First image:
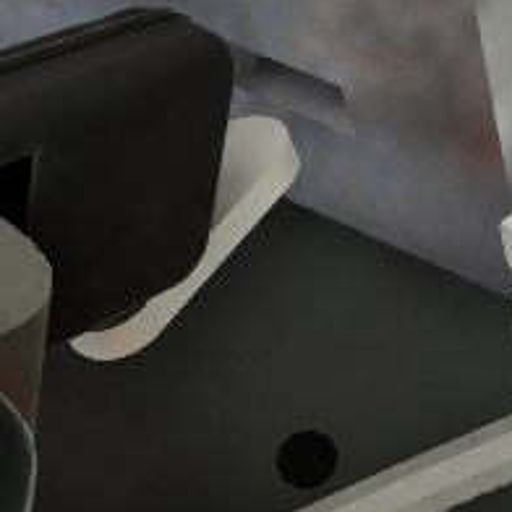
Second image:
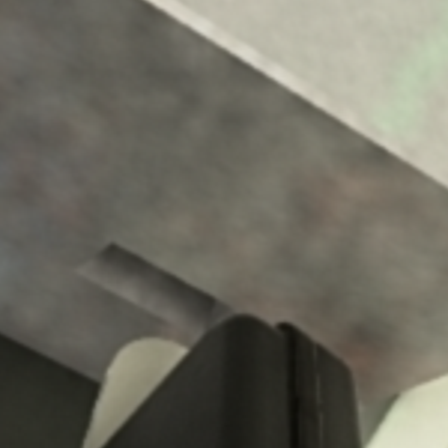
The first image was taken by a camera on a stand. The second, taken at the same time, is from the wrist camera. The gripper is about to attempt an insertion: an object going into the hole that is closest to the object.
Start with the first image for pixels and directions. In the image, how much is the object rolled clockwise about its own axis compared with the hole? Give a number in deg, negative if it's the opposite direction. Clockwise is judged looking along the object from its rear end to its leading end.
-15
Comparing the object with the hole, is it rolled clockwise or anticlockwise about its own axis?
anticlockwise
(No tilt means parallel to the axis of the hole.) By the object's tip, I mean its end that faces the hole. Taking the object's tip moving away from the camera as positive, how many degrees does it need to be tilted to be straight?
-8°
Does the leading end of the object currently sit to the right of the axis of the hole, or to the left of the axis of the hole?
right
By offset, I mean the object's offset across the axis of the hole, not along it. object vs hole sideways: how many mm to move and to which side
1 mm, left
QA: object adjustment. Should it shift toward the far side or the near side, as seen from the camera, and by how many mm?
Far side, 2 mm
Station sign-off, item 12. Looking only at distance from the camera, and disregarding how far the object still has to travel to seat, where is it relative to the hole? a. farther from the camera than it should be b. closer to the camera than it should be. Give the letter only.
b
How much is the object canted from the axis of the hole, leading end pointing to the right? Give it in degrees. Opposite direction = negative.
6
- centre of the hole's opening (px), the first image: (286, 87)
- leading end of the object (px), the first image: (274, 130)
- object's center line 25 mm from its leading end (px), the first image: (83, 338)
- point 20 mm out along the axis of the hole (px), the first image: (155, 266)
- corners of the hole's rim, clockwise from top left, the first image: (217, 37), (341, 86), (356, 137), (236, 87)
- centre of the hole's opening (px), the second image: (160, 293)
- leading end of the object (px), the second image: (168, 352)
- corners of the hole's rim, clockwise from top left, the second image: (73, 271), (113, 242), (248, 315), (203, 339)
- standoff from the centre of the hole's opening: 0.005 m
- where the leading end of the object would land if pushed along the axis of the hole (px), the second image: (184, 301)
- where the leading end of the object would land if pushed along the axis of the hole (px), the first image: (304, 89)
